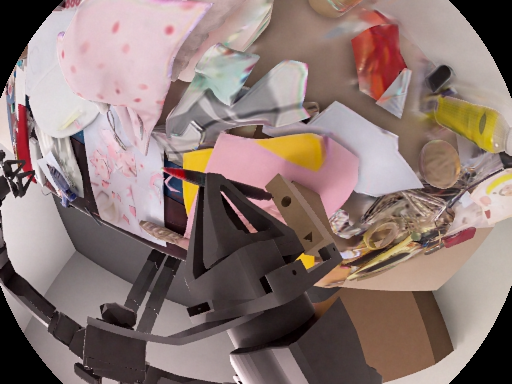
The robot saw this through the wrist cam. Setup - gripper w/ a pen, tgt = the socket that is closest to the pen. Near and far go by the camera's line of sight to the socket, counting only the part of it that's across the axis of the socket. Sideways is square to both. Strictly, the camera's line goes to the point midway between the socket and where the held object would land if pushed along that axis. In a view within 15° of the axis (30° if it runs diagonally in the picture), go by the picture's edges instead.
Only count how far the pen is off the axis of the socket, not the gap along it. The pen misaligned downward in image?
Yes
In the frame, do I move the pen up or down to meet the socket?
up
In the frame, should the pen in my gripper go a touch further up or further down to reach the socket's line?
up
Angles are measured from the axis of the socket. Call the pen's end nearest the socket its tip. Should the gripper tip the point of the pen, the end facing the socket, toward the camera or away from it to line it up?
Away from it
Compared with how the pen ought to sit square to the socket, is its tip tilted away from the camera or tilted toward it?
Toward it
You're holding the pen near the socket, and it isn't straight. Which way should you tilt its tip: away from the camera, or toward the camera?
away
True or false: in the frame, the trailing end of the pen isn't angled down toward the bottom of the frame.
False
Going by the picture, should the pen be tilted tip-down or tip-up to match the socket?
tip-down
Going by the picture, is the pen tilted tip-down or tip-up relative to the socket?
tip-up
